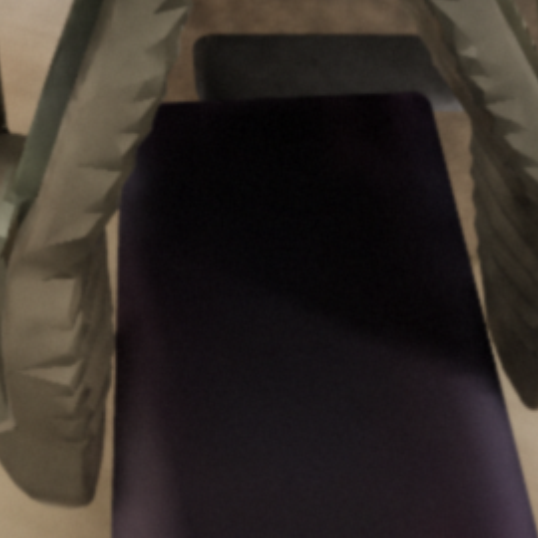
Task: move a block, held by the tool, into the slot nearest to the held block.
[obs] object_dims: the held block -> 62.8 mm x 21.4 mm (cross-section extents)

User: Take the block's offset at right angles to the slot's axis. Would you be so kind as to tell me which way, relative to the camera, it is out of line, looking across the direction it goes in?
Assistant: Away from the camera
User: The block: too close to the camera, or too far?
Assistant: Too far
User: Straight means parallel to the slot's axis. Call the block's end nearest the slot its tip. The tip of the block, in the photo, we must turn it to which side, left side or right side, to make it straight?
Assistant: right
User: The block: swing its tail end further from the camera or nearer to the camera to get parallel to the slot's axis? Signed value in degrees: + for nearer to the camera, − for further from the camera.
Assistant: 9
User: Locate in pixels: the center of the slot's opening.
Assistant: (341, 75)
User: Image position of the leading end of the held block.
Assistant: (280, 123)
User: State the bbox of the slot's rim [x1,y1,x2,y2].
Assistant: [191, 34, 487, 115]
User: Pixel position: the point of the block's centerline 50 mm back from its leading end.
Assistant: (304, 337)
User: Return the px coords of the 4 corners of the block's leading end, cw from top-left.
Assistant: (124, 98), (426, 85), (413, 144), (135, 160)
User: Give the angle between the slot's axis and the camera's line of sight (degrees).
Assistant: 39°
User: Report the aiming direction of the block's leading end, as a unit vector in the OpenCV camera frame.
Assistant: [-0.18, -0.78, 0.59]
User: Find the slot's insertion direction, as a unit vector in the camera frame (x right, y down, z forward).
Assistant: [-0.15, -0.68, 0.71]
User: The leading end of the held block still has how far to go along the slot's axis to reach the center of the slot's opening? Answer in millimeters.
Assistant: 12.4 mm
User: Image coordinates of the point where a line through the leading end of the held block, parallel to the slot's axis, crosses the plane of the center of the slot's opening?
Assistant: (278, 85)
